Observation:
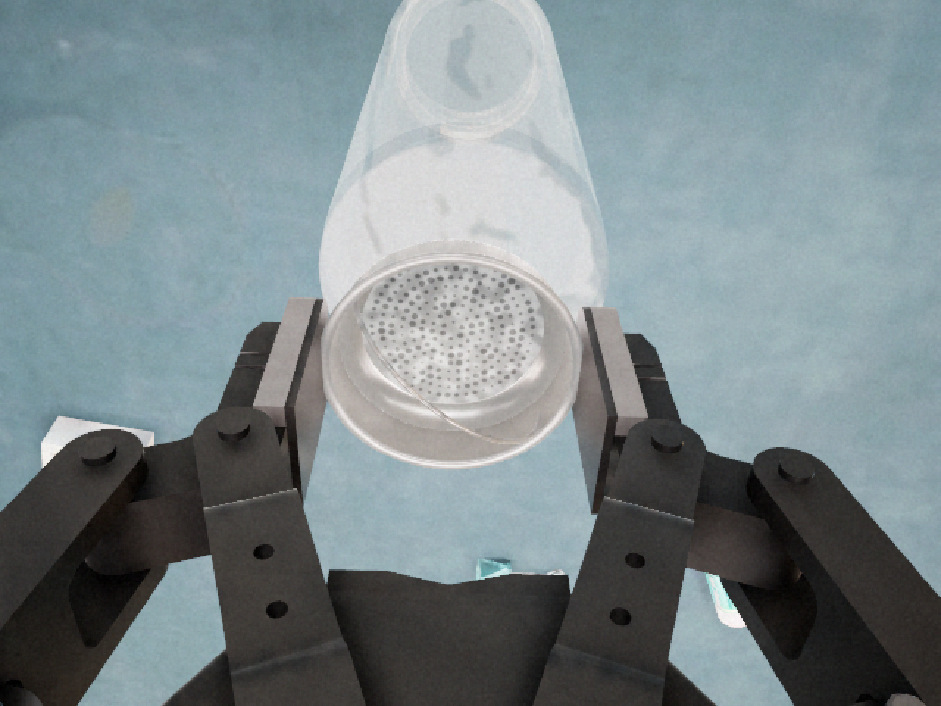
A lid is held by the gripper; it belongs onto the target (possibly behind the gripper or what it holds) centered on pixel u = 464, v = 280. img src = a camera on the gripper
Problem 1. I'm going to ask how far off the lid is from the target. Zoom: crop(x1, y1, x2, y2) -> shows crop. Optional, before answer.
crop(350, 0, 920, 570)
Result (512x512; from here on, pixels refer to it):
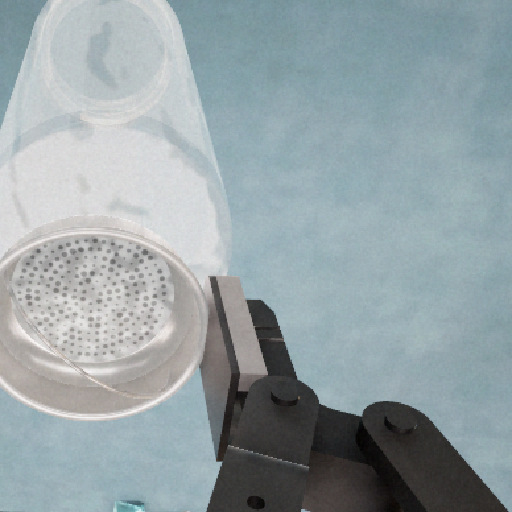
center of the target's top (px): x=102, y=251
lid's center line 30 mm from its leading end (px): x=90, y=377
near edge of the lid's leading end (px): x=94, y=213
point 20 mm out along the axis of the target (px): x=101, y=294
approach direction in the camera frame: [0.01, -0.57, 0.82]
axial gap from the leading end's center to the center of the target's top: 0.0200 m
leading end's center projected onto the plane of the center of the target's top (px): x=93, y=252
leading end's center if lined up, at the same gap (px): x=101, y=294

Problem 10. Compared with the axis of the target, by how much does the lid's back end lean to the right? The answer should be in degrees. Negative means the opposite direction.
1

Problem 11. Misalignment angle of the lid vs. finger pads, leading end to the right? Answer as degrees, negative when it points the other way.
0

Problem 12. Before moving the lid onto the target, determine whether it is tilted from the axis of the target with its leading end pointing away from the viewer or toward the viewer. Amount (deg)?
0 degrees

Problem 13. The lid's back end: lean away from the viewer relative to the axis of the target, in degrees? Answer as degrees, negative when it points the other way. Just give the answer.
0
